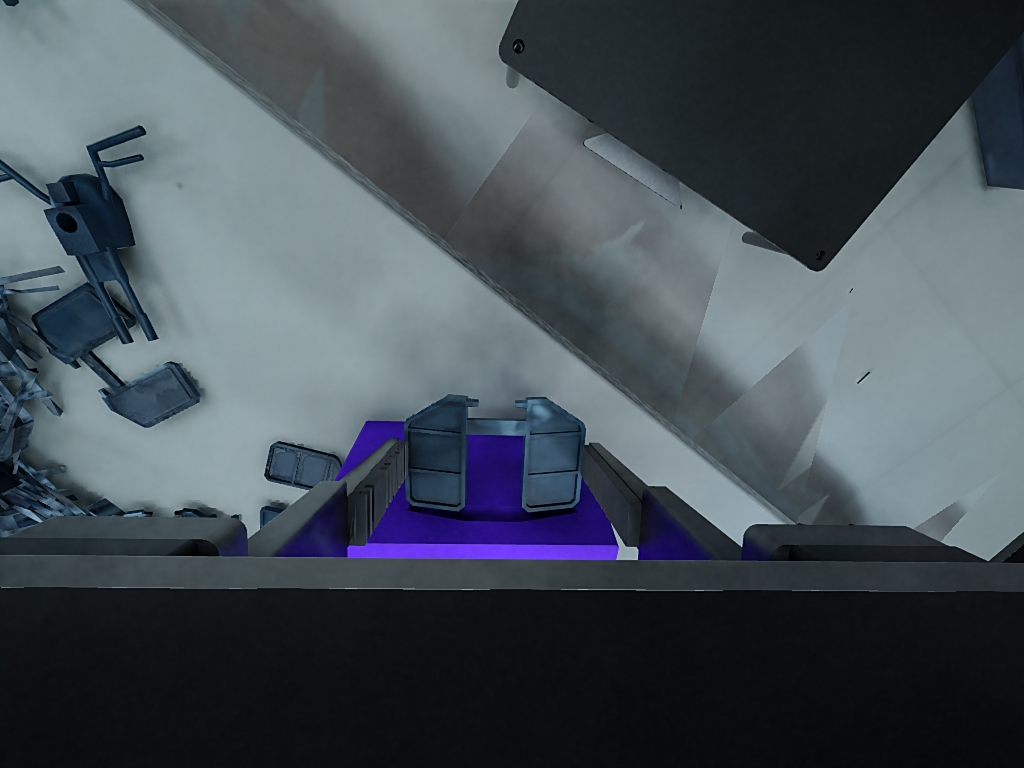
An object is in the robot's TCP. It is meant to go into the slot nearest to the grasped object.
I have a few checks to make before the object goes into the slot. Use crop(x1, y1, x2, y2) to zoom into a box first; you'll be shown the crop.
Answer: crop(340, 350, 680, 690)
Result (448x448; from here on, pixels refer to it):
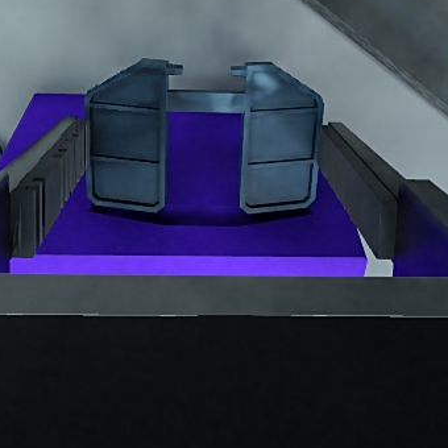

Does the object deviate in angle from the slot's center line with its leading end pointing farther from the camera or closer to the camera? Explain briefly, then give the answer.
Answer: Leading end at (202, 207)
30 mm back along its center line: (205, 108)
If it were straight, that would be at (205, 117)
The difference has a component of 10.9 px farther from the camera
At about 2.09 px/mm, that's 10.9 / 2.09 = 5.2 mm
Its back end leans asin(5.2 / 30) = 10° that way, so its leading end points closer to the camera
Answer: closer

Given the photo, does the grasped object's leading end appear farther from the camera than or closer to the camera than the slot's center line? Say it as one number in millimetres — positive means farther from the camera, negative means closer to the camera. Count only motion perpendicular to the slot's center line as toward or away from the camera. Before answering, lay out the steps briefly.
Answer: Leading end at (202, 207), slot at (202, 215)
Gap along the axis ≈ 5.3 mm
Pushed straight in, it lands at (201, 221)
Its miss has a component of 6.3 px closer to the camera
Scale that way ≈ 2.49 px/mm
Offset = 6.3 / 2.49 = 2.5 mm
Answer: -2.5

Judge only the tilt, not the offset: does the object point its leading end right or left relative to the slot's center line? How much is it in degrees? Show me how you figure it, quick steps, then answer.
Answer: Leading end at (202, 207)
30 mm back along its center line: (205, 108)
If it were straight, that would be at (205, 117)
The difference has a component of 0.6 px left
At about 3.81 px/mm, that's 0.6 / 3.81 = 0.2 mm
Its back end leans asin(0.2 / 30) = 0° that way
Answer: 0°

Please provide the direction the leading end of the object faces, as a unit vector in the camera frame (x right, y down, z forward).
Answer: [-0.04, 0.96, 0.27]

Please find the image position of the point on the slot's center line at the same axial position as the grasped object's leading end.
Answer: (202, 201)
